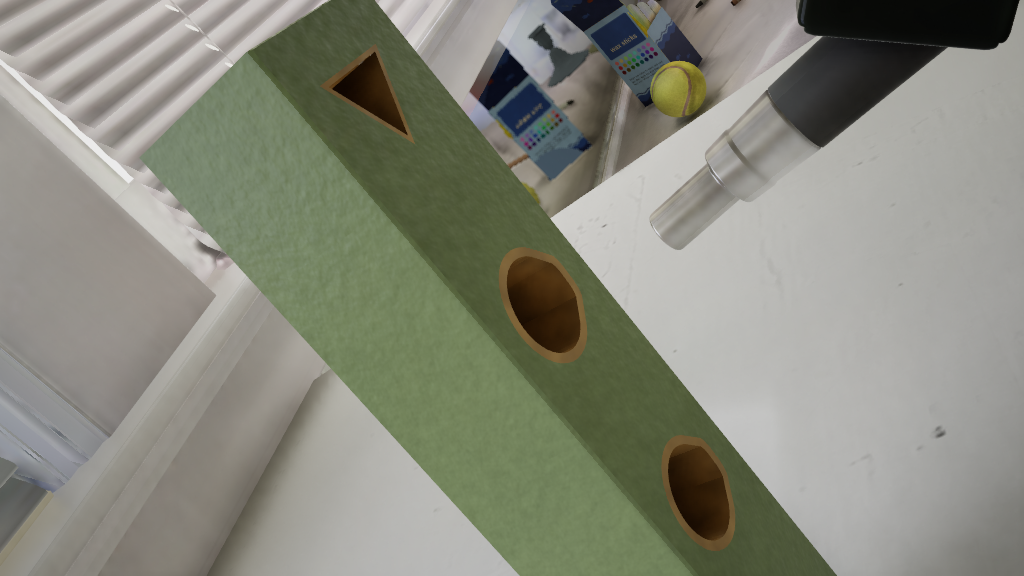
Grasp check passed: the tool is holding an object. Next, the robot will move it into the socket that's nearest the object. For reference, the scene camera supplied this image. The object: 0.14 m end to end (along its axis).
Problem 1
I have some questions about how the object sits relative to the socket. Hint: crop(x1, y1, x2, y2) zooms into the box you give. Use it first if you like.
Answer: crop(474, 0, 1024, 550)
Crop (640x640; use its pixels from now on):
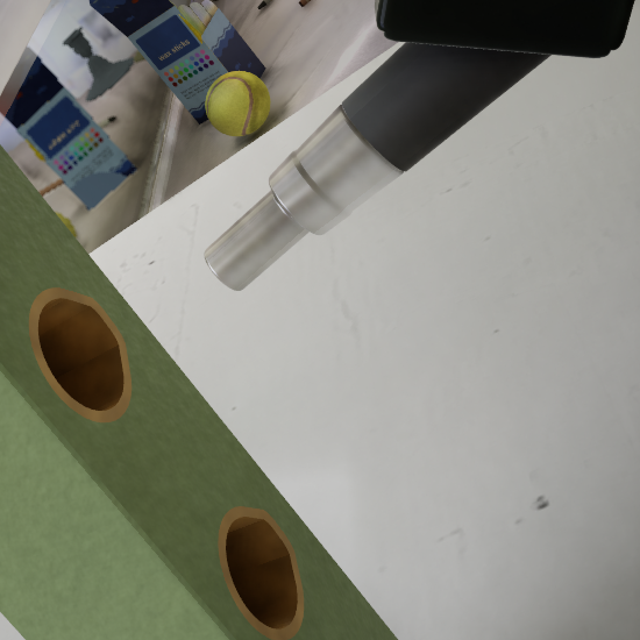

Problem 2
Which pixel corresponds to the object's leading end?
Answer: [221, 271]

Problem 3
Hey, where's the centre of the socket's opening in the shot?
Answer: [83, 352]

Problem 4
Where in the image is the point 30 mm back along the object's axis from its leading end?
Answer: [433, 84]

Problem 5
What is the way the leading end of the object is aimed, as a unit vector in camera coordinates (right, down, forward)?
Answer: [-0.65, 0.61, 0.46]

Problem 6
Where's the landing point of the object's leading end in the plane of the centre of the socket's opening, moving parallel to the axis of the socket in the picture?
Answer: [73, 353]

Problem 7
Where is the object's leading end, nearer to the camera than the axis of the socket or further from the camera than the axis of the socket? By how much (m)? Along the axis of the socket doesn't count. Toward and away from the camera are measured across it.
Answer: nearer, 0.0021 m

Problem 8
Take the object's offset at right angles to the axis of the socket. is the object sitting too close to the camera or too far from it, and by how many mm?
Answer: too close to the camera, 2.1 mm

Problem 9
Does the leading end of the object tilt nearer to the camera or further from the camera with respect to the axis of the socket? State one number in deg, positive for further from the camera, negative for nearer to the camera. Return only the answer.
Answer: -8

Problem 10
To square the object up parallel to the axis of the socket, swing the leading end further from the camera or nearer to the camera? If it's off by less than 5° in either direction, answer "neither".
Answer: further
